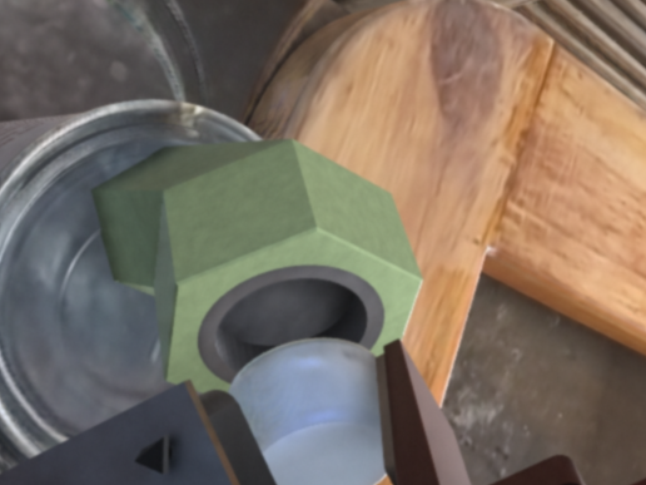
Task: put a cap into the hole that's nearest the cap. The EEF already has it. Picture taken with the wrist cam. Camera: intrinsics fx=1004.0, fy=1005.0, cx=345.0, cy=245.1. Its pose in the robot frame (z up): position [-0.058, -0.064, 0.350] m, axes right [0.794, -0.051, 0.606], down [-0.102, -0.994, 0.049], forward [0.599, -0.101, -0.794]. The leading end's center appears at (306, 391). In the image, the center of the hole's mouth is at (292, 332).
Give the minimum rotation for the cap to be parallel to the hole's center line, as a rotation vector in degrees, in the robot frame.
[1, 0, 0]
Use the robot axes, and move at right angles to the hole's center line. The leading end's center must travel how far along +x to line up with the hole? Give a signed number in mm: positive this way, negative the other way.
2.4
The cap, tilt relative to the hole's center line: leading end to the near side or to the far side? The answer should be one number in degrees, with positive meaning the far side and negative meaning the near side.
1
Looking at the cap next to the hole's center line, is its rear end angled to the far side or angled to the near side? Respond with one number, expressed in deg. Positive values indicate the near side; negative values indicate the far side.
1
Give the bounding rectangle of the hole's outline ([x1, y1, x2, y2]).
[215, 278, 367, 381]
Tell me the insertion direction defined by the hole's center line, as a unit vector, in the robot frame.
[0.32, 0.63, -0.71]
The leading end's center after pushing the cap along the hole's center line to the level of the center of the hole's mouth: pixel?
(288, 315)
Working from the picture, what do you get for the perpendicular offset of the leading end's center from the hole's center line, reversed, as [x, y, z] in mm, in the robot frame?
[2.4, -4.1, -2.6]
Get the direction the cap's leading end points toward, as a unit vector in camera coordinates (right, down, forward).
[-0.21, -0.68, 0.70]
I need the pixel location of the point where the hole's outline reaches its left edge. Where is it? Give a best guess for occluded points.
(216, 350)
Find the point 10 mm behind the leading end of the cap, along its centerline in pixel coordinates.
(315, 433)
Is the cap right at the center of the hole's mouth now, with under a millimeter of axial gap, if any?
No
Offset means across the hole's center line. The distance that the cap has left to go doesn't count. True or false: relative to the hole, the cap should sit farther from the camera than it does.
True
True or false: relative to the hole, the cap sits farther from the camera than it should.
False
